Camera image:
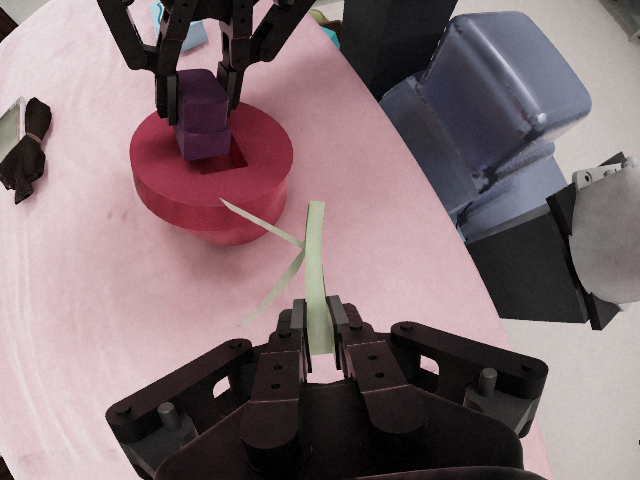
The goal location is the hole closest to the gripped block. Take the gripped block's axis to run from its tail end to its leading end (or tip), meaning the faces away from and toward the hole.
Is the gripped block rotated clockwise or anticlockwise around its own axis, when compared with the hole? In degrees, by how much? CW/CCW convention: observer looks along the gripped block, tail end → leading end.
0 deg
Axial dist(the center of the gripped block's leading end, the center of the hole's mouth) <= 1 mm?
No
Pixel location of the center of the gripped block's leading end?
(196, 132)
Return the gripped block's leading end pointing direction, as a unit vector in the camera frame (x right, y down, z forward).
[-0.27, 0.62, 0.74]
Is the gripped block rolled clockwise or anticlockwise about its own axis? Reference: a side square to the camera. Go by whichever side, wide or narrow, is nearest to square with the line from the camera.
Anticlockwise
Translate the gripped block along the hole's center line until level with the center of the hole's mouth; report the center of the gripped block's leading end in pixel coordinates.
(196, 140)
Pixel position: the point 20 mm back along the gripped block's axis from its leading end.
(197, 109)
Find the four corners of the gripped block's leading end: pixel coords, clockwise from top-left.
(169, 115), (206, 110), (229, 153), (184, 161)
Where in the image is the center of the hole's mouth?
(212, 140)
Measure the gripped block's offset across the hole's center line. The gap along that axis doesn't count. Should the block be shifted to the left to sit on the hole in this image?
No
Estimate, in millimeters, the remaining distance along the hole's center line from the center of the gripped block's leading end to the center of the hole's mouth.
7.0 mm
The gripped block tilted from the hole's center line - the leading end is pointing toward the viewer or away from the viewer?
Toward
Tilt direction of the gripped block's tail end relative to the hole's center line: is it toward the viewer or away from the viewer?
Away
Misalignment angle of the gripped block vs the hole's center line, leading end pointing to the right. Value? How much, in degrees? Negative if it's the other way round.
2
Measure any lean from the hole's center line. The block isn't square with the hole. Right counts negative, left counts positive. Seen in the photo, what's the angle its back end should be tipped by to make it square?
-2°
